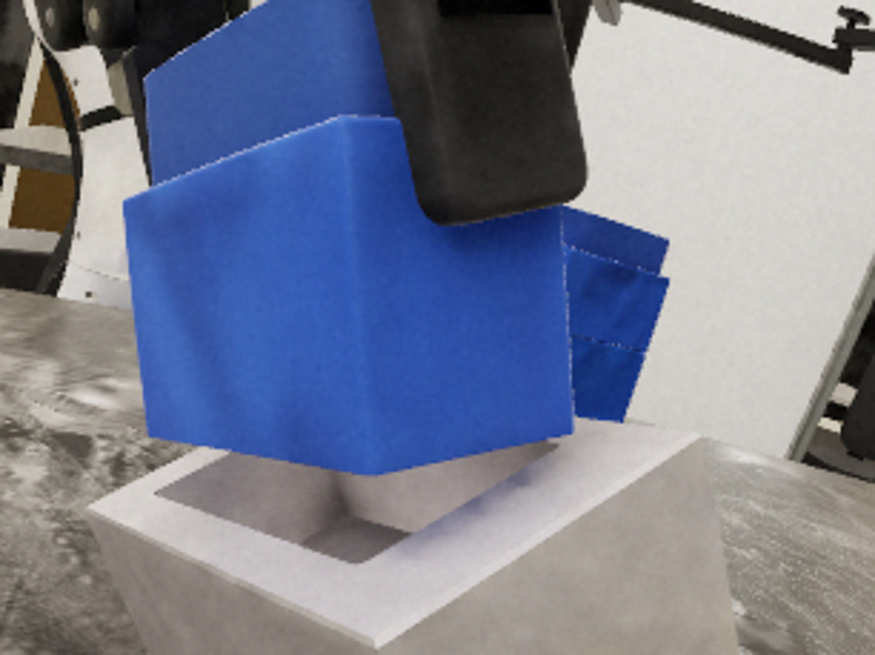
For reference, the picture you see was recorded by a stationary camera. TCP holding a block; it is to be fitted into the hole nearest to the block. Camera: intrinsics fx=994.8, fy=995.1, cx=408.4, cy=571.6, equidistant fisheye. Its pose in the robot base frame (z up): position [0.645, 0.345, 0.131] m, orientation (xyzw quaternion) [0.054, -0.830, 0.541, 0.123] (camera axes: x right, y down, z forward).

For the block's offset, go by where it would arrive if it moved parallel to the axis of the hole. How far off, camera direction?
6 mm too close to the camera.
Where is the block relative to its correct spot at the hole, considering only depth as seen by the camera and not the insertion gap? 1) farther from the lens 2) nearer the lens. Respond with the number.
2
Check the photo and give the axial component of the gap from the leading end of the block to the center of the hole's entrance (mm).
7 mm
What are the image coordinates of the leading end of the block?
[334, 433]
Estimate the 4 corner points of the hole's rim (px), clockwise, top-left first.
[150, 493], [311, 411], [564, 443], [358, 566]
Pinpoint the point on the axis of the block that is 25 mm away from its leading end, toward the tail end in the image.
[318, 253]
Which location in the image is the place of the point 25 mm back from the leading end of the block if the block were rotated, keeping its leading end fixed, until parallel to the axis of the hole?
[275, 262]
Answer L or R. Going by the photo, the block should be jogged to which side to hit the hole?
L
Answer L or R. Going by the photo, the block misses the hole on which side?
R
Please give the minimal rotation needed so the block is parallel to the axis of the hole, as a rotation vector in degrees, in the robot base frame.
[-8, 13, 4]
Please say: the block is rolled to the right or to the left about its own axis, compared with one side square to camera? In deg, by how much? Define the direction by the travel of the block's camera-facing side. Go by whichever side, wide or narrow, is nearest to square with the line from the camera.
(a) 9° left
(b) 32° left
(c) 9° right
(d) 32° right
d
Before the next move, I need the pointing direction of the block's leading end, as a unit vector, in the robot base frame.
[-0.33, 0.13, -0.93]
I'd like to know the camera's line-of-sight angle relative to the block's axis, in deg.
82°
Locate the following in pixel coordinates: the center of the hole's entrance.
[328, 470]
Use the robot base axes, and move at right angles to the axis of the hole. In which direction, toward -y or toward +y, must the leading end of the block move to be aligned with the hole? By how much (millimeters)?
-y, 5 mm
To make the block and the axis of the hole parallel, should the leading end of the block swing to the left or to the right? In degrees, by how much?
right, 14°
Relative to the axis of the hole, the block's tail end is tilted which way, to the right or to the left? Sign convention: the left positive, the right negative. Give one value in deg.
-14
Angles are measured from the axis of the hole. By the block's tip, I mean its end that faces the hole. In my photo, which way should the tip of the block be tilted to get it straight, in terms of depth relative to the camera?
Away from the camera
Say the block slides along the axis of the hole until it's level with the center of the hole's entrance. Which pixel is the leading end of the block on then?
[349, 476]
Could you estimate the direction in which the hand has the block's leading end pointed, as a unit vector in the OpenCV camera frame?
[0.08, 0.96, 0.28]
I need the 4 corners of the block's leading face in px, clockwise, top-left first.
[145, 437], [312, 406], [579, 433], [371, 477]
